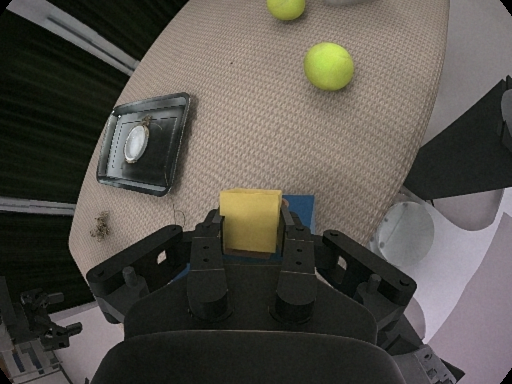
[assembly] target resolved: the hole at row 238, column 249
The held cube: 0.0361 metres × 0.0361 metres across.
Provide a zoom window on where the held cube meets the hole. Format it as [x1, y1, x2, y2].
[160, 170, 350, 360]
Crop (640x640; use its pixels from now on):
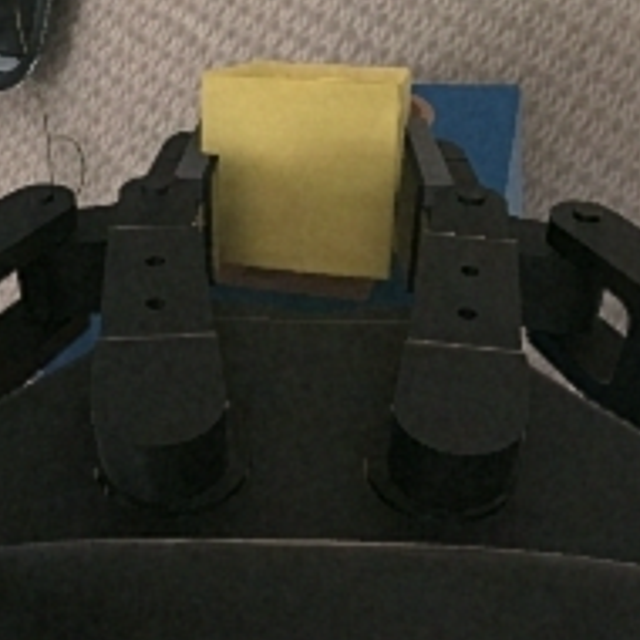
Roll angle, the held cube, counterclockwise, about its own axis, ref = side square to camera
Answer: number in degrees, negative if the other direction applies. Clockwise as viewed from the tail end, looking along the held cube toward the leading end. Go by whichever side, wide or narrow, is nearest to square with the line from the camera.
-10
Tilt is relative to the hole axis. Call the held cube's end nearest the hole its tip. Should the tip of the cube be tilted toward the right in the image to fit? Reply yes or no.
yes
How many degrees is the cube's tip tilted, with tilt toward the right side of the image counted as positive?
-11°
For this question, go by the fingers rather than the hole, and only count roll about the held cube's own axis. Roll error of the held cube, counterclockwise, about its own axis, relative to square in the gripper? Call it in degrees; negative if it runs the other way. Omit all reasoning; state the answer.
-10
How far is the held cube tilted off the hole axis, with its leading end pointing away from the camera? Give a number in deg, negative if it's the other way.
-18
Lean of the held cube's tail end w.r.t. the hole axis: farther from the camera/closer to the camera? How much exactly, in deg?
18 degrees farther
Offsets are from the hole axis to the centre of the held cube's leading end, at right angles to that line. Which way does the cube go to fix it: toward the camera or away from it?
Away from the camera, 22 mm.
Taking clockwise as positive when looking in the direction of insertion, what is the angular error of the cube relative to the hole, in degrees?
-9°
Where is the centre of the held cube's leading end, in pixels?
[310, 243]
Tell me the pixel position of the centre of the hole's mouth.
[301, 231]
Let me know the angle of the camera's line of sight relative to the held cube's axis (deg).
72
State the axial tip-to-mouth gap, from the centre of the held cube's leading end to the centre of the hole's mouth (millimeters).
12
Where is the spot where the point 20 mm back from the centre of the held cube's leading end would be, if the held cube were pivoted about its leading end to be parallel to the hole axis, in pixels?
[296, 161]
